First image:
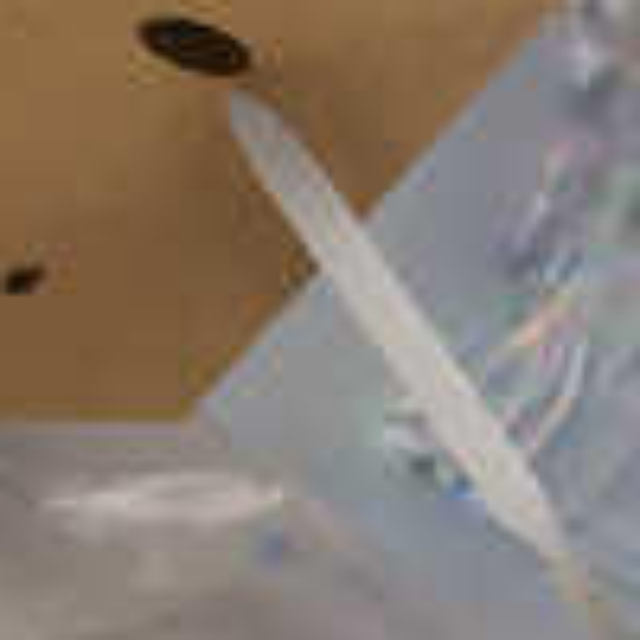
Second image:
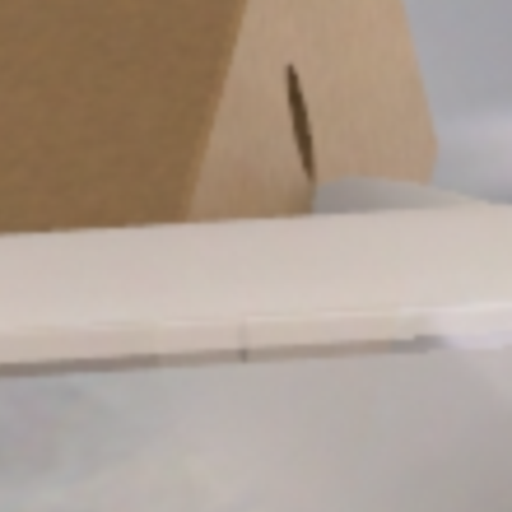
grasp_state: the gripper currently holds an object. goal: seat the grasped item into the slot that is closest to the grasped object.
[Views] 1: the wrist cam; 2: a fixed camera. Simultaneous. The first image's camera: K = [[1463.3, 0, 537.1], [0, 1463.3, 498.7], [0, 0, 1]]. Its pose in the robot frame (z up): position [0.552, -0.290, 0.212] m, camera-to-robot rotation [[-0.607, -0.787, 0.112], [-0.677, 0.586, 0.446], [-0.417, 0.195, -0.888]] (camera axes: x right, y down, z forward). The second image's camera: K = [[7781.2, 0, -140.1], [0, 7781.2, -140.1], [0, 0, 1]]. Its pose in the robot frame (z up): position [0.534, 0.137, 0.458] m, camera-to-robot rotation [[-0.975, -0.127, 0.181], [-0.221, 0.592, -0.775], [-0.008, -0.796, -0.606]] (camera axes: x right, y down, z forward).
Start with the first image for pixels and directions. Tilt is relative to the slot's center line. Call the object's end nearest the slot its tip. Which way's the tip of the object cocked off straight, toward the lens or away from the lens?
Toward

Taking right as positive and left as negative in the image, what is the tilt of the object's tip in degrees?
-3.7°

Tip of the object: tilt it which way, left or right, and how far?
3.7° to the right

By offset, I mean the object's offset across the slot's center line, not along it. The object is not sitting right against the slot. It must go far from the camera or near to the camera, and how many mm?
Near to the camera, by 5 mm.

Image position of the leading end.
[236, 94]

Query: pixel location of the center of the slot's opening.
[198, 47]

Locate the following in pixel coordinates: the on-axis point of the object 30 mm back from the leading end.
[505, 482]

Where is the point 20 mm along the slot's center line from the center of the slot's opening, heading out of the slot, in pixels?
[351, 303]

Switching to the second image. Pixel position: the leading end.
[314, 200]

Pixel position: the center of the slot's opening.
[300, 123]

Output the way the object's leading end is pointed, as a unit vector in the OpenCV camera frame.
[-0.95, -0.24, 0.21]

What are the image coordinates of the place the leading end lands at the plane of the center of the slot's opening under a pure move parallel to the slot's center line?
[309, 201]

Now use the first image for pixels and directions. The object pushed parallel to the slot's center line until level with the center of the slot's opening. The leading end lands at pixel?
[234, 90]

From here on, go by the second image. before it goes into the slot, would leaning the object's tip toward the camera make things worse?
yes
